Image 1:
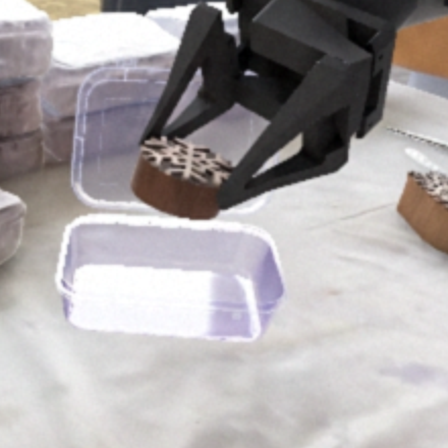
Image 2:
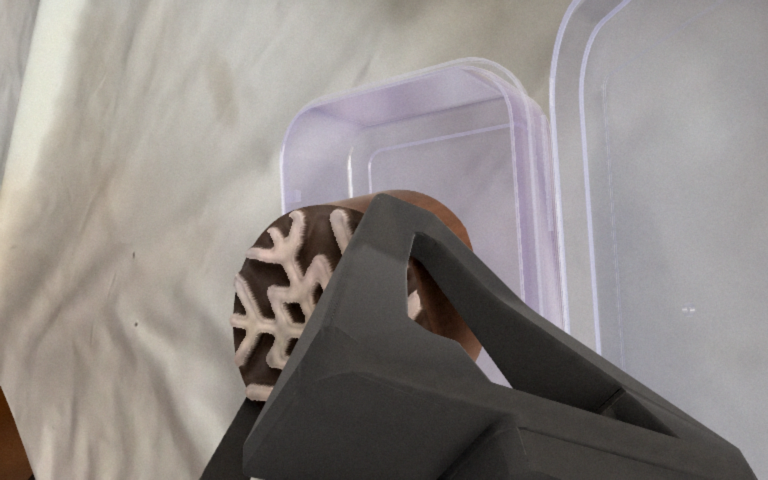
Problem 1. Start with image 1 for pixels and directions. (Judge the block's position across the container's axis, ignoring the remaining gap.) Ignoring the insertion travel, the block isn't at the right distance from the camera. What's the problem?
It's too far from the camera.
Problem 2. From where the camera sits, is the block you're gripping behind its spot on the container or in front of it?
Behind
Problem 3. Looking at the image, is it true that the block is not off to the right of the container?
Yes
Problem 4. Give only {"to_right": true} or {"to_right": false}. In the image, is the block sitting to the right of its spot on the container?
{"to_right": false}
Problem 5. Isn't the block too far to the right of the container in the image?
No
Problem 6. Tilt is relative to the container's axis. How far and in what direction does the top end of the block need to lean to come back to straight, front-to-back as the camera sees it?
3° toward the camera
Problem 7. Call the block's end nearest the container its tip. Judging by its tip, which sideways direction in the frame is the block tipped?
Left
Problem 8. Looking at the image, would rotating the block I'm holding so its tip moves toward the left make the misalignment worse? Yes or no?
Yes
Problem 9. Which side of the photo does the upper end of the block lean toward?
The right.
